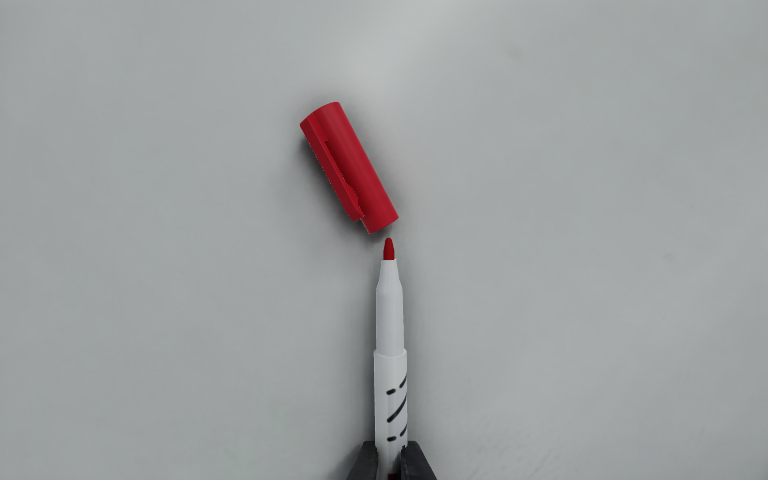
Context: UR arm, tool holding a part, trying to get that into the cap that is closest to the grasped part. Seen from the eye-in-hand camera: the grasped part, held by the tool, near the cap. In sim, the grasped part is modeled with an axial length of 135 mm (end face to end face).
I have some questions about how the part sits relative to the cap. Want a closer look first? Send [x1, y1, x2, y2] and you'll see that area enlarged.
[330, 190, 490, 350]
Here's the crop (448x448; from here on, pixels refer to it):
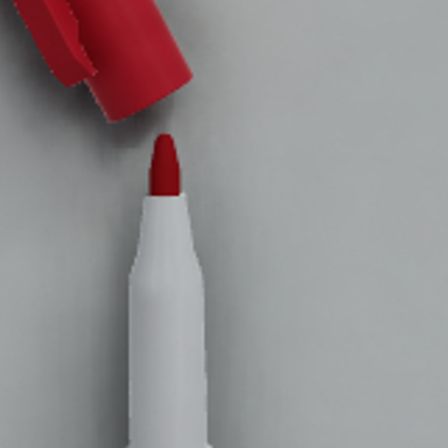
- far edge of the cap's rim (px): [150, 97]
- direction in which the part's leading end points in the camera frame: [-0.01, -0.99, -0.10]
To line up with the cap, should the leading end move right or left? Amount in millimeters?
right, 0.6 mm
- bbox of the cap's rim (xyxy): [115, 80, 188, 120]
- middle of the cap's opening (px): [152, 100]
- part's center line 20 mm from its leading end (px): [166, 315]
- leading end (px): [164, 132]
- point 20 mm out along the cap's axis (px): [236, 253]
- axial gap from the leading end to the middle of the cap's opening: 3.2 mm
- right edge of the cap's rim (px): [189, 79]
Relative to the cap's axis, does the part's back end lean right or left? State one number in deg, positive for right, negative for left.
-28
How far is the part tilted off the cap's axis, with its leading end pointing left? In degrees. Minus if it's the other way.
-28
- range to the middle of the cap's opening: 13.5 cm
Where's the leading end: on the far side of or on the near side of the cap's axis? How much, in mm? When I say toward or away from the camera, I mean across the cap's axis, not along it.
Can't tell exactly from this view: probably between 18.0 mm to the near side and 1.0 mm to the near side. I'd look again from closer, or from another side.
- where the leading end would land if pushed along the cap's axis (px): [149, 106]
